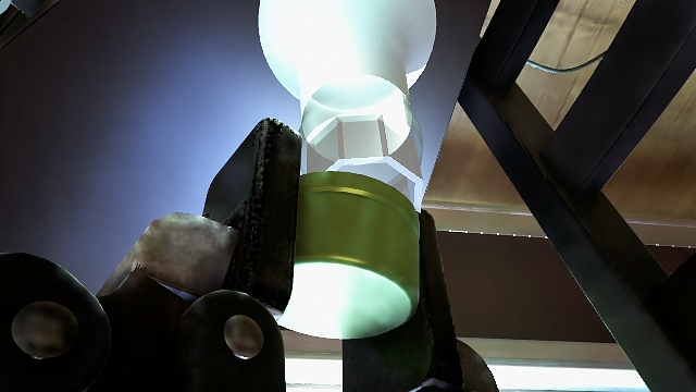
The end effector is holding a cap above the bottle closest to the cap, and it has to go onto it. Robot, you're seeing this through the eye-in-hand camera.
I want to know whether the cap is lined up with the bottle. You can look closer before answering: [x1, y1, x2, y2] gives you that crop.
[150, 10, 490, 350]
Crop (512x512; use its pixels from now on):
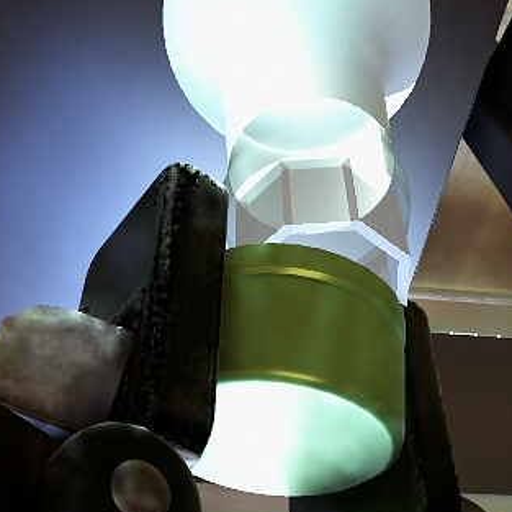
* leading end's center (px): (286, 319)
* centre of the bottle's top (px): (323, 288)
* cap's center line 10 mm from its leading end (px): (278, 394)
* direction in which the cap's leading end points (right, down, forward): [0.08, -0.78, 0.62]
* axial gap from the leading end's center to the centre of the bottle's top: 5.5 mm
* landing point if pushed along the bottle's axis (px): (284, 286)
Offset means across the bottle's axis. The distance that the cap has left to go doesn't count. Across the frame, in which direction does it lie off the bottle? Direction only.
left
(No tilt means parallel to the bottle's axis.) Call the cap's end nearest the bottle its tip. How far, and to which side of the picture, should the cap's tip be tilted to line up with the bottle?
7.9° to the left
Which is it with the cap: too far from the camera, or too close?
Too close to the camera, 0.8 mm.
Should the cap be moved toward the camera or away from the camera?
away from the camera
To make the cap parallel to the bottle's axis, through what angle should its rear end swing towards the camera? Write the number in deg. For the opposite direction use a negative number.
7.2
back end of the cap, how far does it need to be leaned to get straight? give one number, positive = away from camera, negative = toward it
-7.2°
